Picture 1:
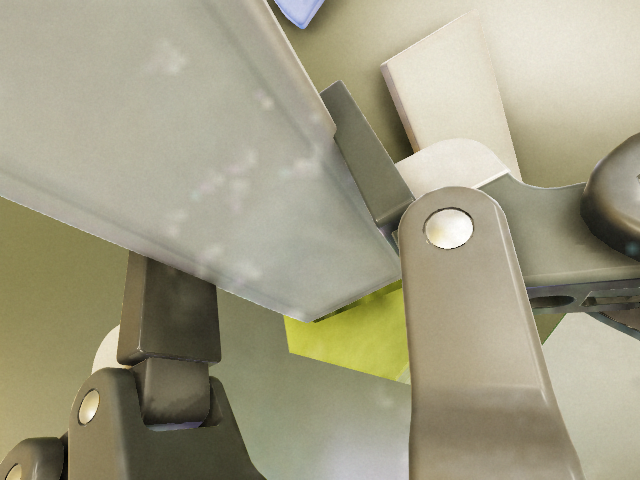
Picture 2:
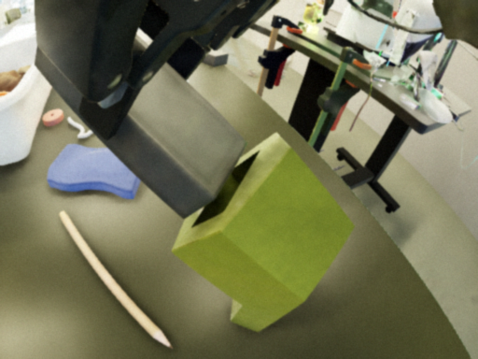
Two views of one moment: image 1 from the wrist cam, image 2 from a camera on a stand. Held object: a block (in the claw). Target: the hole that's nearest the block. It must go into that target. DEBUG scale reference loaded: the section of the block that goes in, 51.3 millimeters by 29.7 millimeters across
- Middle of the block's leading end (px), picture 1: [348, 269]
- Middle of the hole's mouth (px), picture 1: [357, 268]
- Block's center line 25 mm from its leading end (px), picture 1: [321, 245]
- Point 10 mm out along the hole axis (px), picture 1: [349, 260]
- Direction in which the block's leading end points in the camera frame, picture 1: [0.45, 0.43, 0.78]
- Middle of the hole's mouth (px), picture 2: [226, 187]
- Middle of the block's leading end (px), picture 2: [218, 180]
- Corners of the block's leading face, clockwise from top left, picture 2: [220, 166], [250, 143], [216, 200], [183, 221]
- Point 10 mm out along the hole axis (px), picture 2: [214, 174]
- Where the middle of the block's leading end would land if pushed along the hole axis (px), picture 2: [227, 188]
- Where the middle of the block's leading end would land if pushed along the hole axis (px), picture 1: [353, 275]
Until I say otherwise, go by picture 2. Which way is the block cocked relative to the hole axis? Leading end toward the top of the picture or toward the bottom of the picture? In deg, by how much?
Up, 1°
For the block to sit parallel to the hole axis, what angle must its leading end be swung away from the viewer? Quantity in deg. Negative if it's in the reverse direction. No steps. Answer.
-1
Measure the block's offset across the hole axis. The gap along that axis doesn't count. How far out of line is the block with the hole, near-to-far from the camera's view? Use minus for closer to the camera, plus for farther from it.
-3 mm
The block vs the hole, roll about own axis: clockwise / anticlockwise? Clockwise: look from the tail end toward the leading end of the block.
Anticlockwise
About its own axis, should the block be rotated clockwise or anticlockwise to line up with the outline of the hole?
Clockwise
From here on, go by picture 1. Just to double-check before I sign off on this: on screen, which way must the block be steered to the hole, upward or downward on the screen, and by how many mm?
Upward, 3 mm
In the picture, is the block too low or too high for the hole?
It's too low in the picture.
